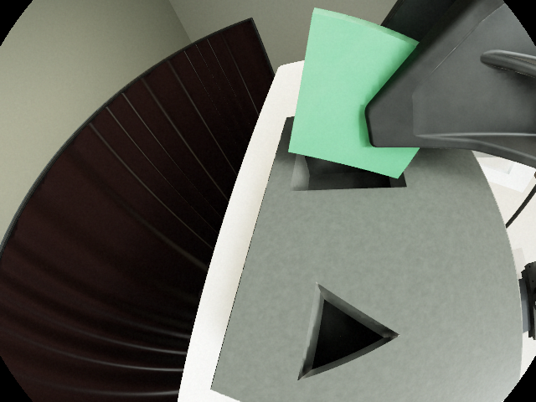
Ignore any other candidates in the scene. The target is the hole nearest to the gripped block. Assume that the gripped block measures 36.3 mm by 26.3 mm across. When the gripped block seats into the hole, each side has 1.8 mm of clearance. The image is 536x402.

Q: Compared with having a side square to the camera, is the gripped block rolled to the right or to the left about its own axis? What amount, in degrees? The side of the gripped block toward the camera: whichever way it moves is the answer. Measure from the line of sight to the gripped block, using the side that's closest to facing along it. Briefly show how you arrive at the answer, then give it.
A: Across its leading end, its midline runs from [293, 126] to [390, 151]
Square to the camera, that would run from [296, 119] to [391, 160]
So it's rolled about 16° to the right
=> 16° right

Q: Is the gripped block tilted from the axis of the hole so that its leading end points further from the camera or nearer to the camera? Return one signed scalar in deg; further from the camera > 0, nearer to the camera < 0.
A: 1

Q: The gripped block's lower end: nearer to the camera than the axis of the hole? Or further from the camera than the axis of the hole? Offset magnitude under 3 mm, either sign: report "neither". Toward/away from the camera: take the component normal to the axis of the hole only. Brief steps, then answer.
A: Leading end at [344, 138], hole at [346, 157]
Gap along the axis ≈ 8.8 mm
Pushed straight in, it lands at [346, 157]
Its miss has a component of 0.5 px further from the camera
Scale that way ≈ 1.8 px/mm
Offset = 0.5 / 1.8 = 0.3 mm
=> neither

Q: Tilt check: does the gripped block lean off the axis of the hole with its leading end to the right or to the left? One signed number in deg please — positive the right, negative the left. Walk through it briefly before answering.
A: Leading end at [344, 138]
30 mm back along its center line: [374, 57]
If it were straight, that would be at [330, 53]
The difference has a component of 43.3 px to the right
At about 3.62 px/mm, that's 43.3 / 3.62 = 12.0 mm
Its top leans asin(12.0 / 30) = 24° that way, so its leading end points to the left
=> -24
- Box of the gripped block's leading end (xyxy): [288, 107, 397, 178]
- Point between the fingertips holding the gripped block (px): [361, 102]
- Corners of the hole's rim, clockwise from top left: [299, 138], [390, 131], [407, 187], [289, 191]
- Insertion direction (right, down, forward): [0.33, 0.60, 0.73]
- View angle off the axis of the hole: 48°
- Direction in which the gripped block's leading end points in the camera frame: [-0.07, 0.55, 0.83]
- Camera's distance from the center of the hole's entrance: 8.1 cm
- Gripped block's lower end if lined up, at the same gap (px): [344, 138]
